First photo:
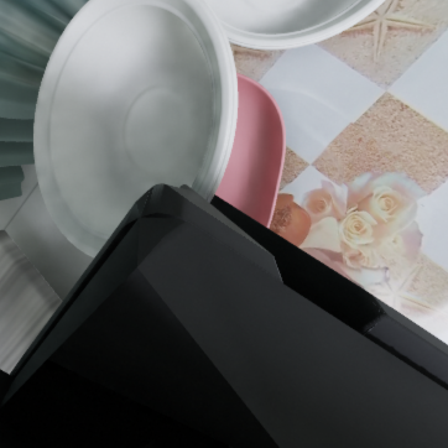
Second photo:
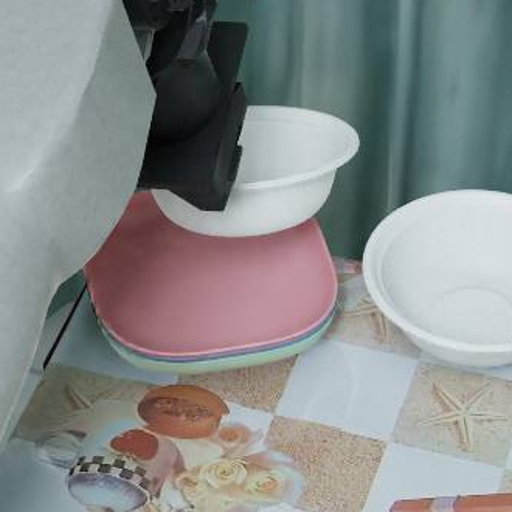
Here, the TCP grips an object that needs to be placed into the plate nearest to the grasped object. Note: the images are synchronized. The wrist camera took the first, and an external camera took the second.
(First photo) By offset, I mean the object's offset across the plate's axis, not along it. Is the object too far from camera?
Yes
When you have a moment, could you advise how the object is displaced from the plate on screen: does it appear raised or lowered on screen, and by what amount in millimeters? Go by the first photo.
Raised, 23.5 mm
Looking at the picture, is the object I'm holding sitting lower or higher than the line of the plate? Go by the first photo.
higher
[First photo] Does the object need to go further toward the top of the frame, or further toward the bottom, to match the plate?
Further toward the bottom
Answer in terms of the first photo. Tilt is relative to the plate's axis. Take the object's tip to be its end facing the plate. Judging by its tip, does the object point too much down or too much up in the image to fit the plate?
down
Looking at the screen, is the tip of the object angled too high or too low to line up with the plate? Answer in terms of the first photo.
Too low
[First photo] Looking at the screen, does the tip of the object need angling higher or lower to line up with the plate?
Higher
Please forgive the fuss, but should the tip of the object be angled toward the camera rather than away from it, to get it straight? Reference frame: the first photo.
No
